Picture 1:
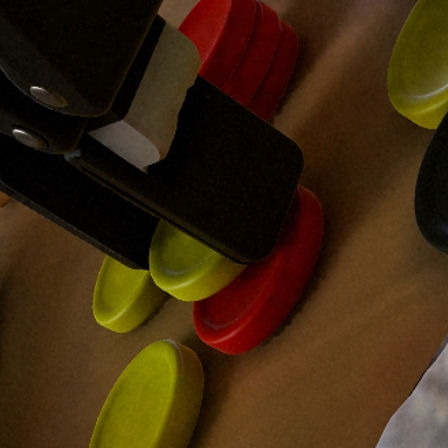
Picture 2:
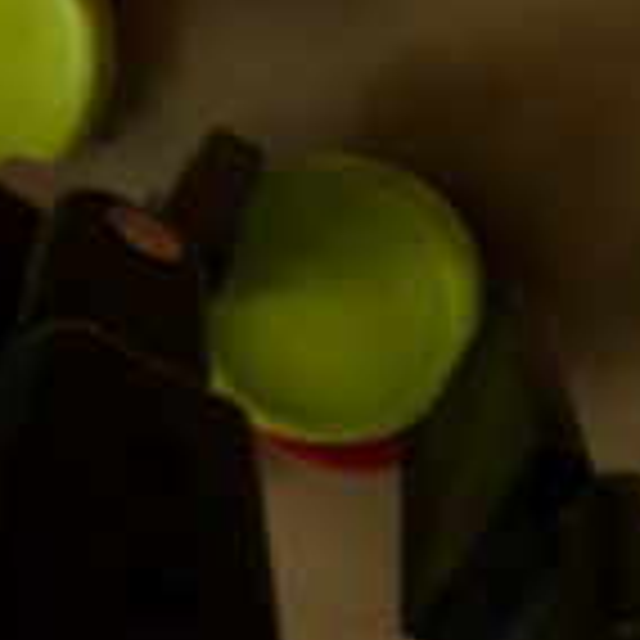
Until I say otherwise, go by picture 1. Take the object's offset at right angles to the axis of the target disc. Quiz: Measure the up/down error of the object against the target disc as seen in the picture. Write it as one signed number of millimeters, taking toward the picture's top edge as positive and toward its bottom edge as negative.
+4.1 mm
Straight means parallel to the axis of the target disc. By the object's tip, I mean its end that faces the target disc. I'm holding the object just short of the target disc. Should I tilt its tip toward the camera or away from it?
Toward the camera.
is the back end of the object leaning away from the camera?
no
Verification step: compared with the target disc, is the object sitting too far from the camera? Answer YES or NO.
YES
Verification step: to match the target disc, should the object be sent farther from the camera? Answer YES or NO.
NO
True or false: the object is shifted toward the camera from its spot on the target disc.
False
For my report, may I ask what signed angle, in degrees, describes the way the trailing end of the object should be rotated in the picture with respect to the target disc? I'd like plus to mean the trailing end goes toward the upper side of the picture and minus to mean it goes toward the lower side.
-4°
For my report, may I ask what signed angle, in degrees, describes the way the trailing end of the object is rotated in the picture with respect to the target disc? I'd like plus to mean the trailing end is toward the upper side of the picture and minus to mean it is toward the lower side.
+4°
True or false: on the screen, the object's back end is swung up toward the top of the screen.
True
